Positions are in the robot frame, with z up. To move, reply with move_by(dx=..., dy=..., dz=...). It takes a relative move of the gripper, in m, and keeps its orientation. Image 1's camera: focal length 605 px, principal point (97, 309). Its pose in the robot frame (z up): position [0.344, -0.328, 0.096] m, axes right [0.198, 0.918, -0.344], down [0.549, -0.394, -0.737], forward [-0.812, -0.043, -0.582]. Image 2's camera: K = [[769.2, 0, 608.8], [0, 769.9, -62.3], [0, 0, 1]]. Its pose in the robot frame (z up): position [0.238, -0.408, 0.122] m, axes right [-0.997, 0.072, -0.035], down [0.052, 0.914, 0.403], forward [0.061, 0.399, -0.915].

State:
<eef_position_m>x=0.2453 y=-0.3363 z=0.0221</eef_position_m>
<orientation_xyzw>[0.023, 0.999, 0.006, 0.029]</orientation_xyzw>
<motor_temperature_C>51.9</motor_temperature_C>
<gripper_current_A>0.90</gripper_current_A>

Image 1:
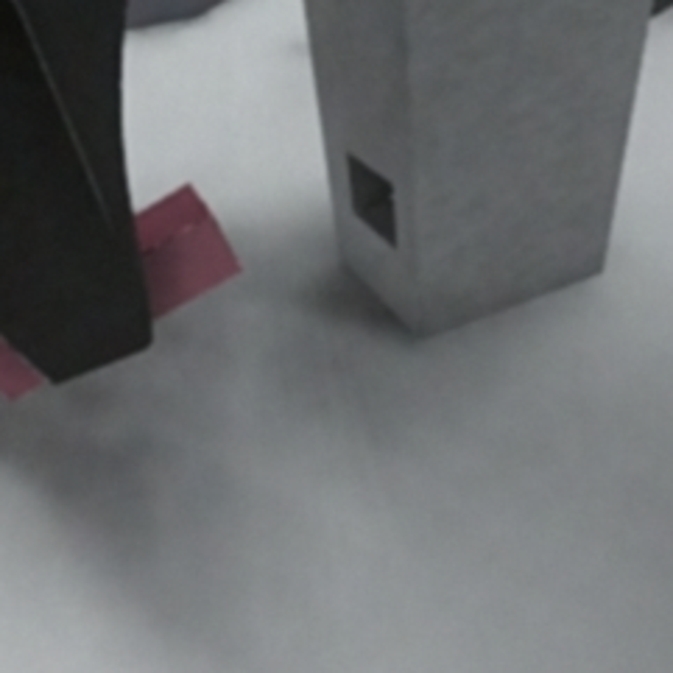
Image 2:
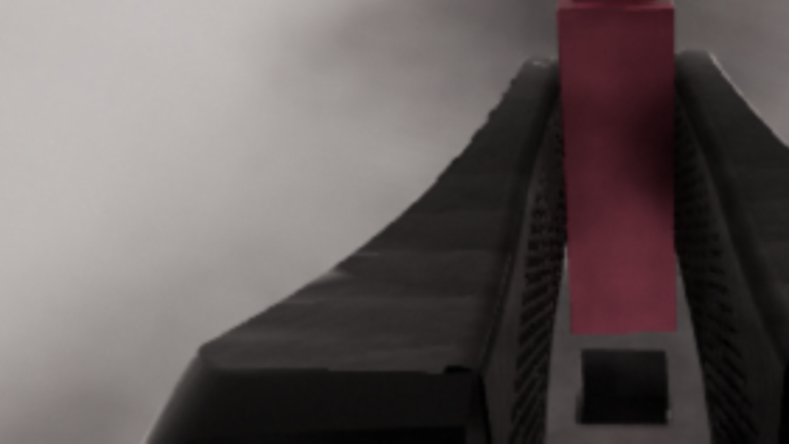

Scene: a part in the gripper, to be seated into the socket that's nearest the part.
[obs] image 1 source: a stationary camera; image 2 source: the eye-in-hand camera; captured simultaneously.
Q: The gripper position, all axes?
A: x=0.2453 y=-0.3363 z=0.0221
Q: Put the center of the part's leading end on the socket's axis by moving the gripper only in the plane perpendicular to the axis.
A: move_by(dx=0.0006, dy=0.0000, dz=-0.0075)
